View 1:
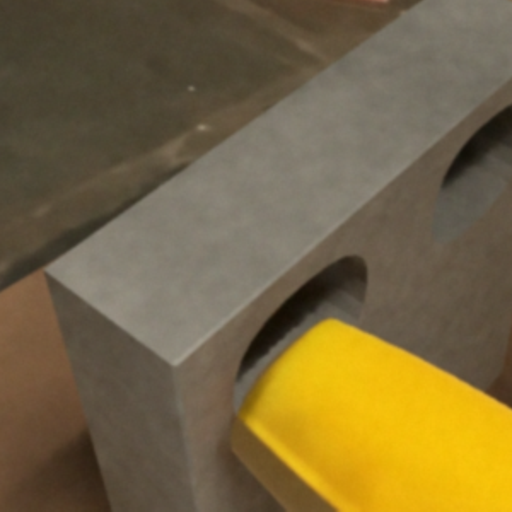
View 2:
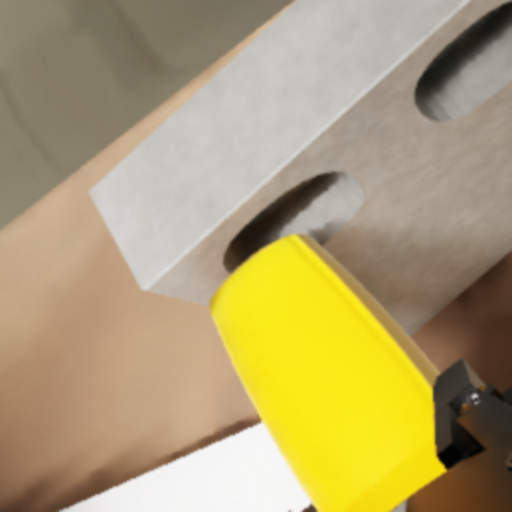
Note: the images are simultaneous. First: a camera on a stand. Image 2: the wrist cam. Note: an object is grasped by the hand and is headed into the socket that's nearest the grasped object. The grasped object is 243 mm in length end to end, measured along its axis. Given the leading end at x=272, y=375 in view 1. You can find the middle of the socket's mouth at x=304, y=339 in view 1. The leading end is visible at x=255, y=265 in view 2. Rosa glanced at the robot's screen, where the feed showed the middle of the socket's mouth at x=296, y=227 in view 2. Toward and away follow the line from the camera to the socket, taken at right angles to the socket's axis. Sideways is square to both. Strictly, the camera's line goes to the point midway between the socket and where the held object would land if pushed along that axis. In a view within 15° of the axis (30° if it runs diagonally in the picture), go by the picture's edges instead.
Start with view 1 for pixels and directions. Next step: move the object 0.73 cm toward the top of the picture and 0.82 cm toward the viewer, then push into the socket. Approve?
Not yet. That move goes the wrong way. Tilt the object's tail end 4.8° toward the viewer, pivoting on its leading end. Move the object 0.73 cm toward the top of the picture and 0.82 cm away from the viewer. Then guide it straight in.
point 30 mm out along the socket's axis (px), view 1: x=456, y=441
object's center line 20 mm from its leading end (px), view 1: x=377, y=450
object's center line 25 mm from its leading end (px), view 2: x=323, y=360
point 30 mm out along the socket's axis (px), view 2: x=370, y=340
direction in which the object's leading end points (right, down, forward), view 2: [-0.61, -0.71, 0.35]
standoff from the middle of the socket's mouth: 0.26 cm
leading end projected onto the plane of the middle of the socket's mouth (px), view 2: x=249, y=256
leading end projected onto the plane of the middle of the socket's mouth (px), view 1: x=259, y=366
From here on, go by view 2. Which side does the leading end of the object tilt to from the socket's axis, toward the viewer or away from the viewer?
toward
